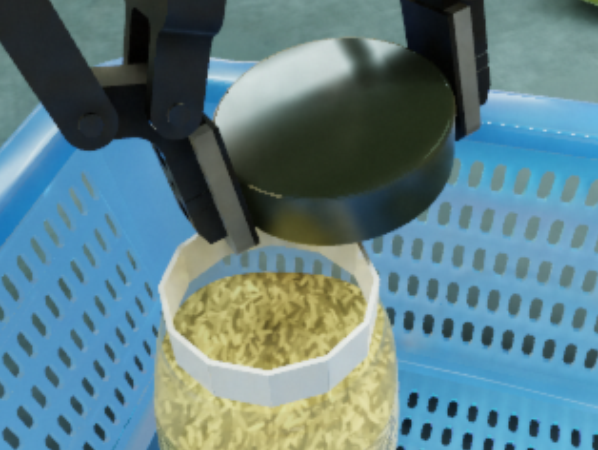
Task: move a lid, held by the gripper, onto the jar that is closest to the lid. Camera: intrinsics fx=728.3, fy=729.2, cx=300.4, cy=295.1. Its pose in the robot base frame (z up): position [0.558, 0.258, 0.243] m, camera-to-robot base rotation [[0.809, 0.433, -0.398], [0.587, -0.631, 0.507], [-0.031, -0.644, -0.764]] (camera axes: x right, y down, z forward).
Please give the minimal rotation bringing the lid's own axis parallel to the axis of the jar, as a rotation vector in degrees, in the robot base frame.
[-7, 3, 0]
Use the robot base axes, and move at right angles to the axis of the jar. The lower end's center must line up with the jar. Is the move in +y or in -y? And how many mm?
-y, 39.8 mm
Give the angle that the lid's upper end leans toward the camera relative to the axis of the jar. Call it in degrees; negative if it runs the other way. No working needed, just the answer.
3
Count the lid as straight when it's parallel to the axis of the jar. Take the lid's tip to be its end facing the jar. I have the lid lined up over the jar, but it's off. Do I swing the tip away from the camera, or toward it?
Toward the camera.
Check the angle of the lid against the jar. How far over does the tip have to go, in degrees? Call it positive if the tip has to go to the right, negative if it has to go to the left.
-7°
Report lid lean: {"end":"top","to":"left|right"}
{"end":"top","to":"left"}
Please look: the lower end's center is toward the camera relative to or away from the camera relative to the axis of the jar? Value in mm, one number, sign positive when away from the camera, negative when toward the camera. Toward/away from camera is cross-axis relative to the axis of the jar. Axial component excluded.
34.9
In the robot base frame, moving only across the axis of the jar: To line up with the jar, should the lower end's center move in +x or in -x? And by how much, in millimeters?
+x, 5.4 mm
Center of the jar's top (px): (268,282)
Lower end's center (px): (337,159)
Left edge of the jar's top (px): (158,287)
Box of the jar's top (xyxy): [158, 207, 377, 373]
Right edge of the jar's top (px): (378,278)
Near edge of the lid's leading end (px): (345,247)
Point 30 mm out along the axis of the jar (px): (260,196)
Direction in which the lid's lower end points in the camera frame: [0.15, 0.59, 0.79]
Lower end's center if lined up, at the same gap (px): (265,253)
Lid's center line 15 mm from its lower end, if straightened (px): (337,115)
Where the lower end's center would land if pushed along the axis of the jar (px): (337,190)
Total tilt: 8°
